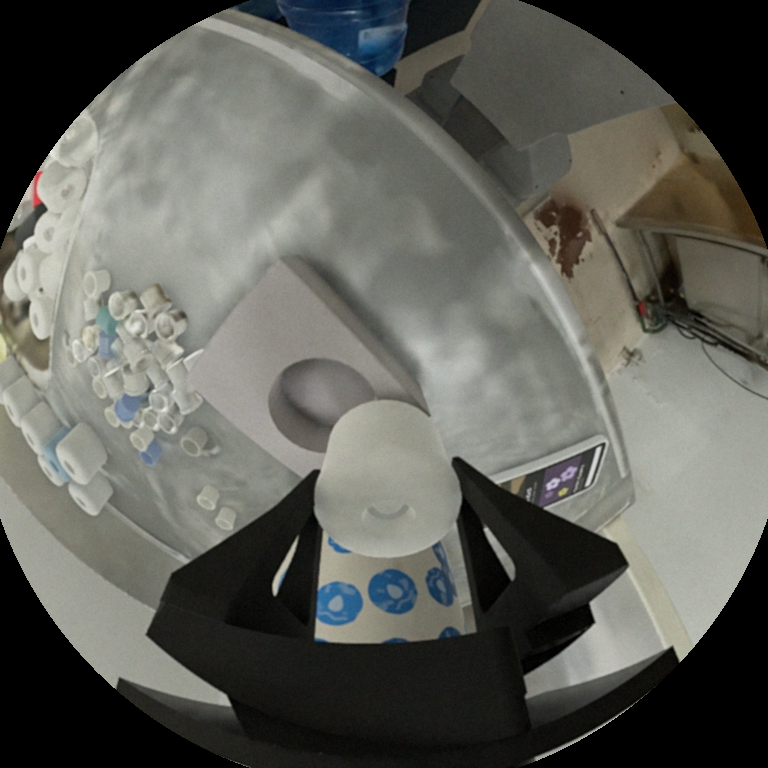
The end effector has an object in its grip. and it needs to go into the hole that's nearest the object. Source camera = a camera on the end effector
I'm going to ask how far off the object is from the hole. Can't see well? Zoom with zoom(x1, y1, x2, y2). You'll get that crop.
zoom(170, 270, 560, 660)
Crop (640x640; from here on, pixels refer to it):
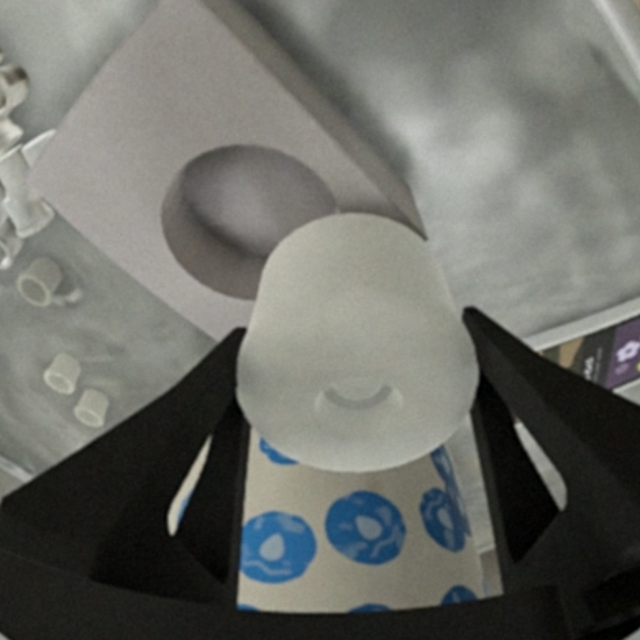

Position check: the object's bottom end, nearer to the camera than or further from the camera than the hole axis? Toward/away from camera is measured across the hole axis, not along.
further

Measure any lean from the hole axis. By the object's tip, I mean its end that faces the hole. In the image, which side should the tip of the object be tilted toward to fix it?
Left

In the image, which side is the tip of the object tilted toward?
Right

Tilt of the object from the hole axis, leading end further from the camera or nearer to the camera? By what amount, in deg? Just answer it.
8° further

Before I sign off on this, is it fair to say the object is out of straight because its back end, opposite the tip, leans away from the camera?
No

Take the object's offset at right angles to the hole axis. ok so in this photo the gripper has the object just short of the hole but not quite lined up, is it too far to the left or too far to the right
too far to the right
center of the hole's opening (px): [249, 231]
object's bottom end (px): [352, 299]
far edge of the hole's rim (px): [250, 301]
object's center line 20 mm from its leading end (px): [354, 338]
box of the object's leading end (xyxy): [260, 212, 444, 368]
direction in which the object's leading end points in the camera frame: [-0.03, -0.32, 0.95]
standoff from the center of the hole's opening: 15 mm
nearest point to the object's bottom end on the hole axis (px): [242, 259]
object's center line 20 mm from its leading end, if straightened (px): [356, 346]
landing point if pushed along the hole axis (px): [350, 269]
